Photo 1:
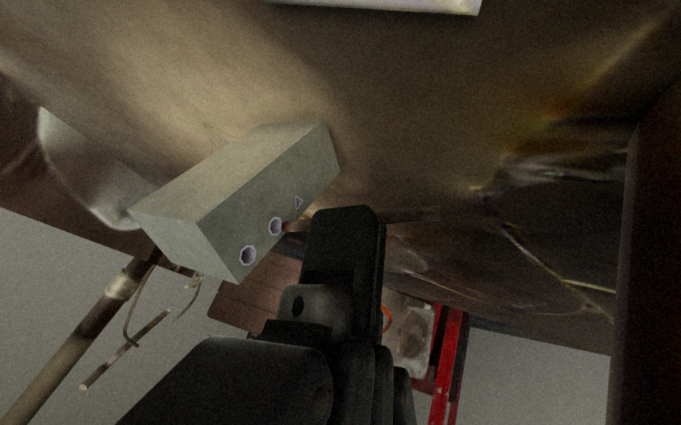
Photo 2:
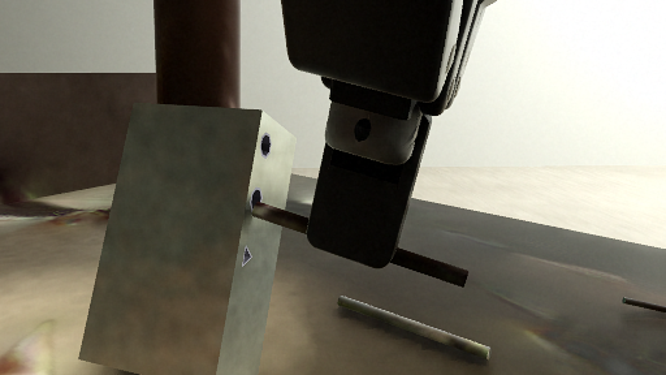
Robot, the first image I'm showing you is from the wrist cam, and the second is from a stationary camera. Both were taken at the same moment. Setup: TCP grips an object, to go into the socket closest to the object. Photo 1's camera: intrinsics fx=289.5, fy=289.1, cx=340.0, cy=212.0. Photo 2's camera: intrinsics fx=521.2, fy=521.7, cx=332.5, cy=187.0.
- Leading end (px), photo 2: [256, 209]
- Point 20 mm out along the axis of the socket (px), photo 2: [327, 208]
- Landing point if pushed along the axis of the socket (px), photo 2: [251, 208]
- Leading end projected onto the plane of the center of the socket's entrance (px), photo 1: [282, 226]
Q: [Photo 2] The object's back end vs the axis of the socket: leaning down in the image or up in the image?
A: Down
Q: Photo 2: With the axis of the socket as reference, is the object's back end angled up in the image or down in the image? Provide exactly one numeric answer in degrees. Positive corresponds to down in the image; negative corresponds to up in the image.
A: 10.9
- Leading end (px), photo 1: [285, 226]
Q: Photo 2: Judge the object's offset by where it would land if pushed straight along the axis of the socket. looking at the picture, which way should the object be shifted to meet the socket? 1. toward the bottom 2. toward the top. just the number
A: 2
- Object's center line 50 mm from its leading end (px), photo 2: [442, 271]
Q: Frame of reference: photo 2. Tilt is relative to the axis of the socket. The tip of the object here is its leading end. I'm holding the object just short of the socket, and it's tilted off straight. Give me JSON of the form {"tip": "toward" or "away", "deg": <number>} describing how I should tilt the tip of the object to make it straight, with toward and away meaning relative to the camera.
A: {"tip": "away", "deg": 4.1}
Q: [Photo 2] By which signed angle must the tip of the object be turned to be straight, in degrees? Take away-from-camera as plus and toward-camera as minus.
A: +4.1°
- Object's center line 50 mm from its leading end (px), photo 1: [420, 214]
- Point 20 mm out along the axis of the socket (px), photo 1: [319, 233]
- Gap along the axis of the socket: 0.001 m
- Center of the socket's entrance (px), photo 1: [275, 226]
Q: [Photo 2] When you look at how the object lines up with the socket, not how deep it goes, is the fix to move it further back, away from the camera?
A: Yes
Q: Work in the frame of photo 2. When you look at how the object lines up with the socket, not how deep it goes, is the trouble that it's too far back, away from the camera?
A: No
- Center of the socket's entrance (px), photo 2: [256, 200]
